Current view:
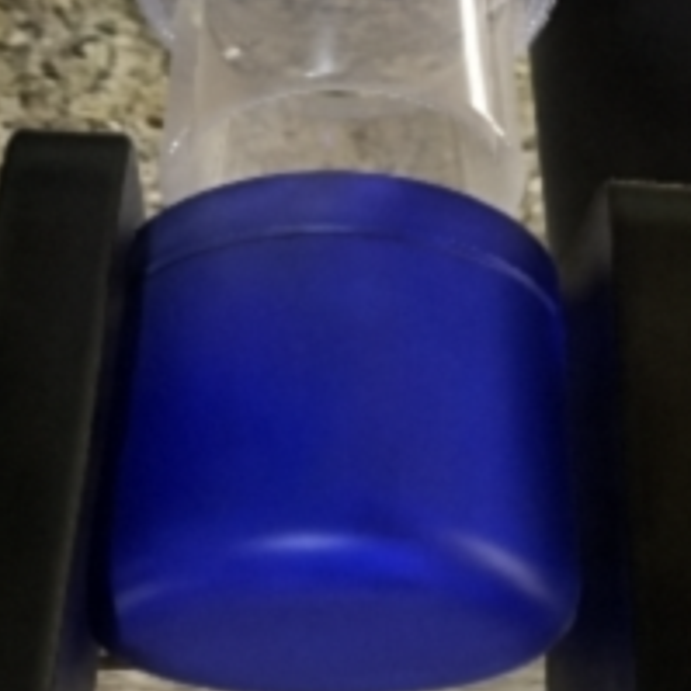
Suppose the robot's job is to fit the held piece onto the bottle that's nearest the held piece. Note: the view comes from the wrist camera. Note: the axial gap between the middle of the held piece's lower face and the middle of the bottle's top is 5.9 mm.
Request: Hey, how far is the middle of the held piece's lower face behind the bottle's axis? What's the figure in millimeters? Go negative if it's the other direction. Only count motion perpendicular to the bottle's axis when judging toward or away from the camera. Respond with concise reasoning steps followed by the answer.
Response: Leading end at (337, 295), bottle at (342, 189)
Gap along the axis ≈ 5.9 mm
Pushed straight on, it lands at (338, 224)
Its miss has a component of 35.3 px away from the viewer
Scale that way ≈ 7.94 px/mm
Offset = 35.3 / 7.94 = 4.4 mm
=> 4.4
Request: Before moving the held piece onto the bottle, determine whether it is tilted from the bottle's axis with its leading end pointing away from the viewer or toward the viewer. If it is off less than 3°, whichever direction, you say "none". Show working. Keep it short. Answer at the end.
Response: If it were straight, the held piece would be seen about 60° from end-on
It's seen about 60° from end-on
Its tail end leans 60 - 60 = 0°
=> none
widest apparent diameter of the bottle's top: 368 px
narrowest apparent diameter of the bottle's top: 210 px
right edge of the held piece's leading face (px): (557, 299)
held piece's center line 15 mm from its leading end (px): (331, 507)
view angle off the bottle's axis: 55°
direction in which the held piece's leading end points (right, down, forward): [-0.01, -0.80, 0.60]
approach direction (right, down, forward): [-0.02, -0.80, 0.60]
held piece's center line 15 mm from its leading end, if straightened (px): (333, 506)
